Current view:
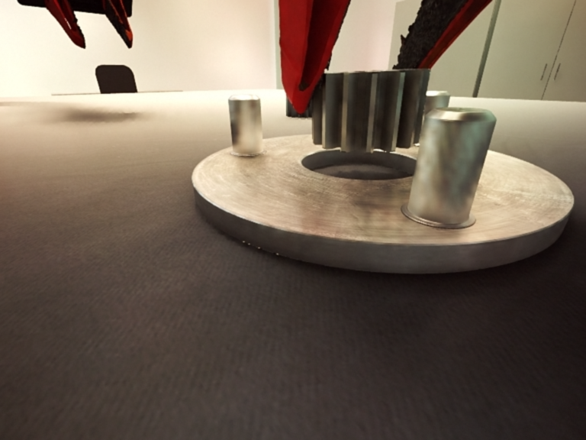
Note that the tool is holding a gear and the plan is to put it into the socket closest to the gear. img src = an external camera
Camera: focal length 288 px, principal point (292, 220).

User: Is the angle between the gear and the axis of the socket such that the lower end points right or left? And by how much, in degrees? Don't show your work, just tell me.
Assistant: 1.5° right
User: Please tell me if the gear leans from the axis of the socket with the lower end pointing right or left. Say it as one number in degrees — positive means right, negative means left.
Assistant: 1.5
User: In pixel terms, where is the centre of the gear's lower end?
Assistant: (363, 140)
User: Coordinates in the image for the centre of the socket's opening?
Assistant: (360, 161)
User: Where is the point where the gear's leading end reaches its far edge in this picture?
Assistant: (364, 130)
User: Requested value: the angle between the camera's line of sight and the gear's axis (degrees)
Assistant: 77.7
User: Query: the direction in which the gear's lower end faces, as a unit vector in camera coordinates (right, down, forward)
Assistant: [0.04, 0.89, 0.46]
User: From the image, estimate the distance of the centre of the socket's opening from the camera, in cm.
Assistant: 12.9 cm
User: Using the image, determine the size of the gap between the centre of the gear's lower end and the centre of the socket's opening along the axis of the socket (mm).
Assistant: 8.7
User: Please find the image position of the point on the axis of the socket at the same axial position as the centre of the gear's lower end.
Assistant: (362, 140)
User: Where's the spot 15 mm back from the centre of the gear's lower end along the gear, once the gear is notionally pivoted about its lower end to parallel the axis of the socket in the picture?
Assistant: (367, 101)
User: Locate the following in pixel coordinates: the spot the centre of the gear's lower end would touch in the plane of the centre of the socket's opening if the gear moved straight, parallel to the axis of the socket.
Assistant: (361, 161)
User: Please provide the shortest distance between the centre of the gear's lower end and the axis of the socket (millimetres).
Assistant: 0.3
